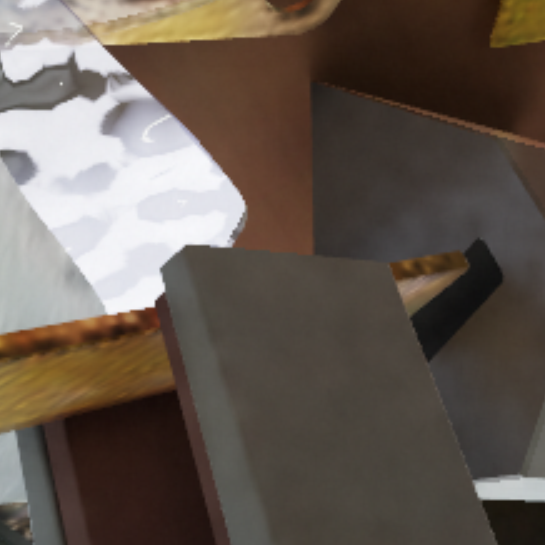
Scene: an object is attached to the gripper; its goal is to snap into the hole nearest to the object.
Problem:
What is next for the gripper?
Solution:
Swing the object's tail end 14 degrees toward the top of the picture and 9 degrees away from the viewer, pivoting on its leading end. Roll it 10 degrees anticlockwise, as seen from its tail end. Shift the object 2 mm toward the bottom of the picture. Then push it straight in.

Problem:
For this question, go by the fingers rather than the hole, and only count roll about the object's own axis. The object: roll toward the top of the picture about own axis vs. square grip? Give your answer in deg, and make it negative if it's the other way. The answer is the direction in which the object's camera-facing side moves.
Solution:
2
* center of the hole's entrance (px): (436, 318)
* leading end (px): (424, 294)
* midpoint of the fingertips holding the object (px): (200, 346)
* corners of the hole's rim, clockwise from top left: (480, 234), (506, 278), (394, 398), (373, 354)
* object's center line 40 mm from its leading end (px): (99, 366)
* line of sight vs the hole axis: 45 degrees
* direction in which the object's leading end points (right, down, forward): [0.68, -0.09, 0.72]
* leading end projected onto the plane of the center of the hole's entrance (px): (436, 296)
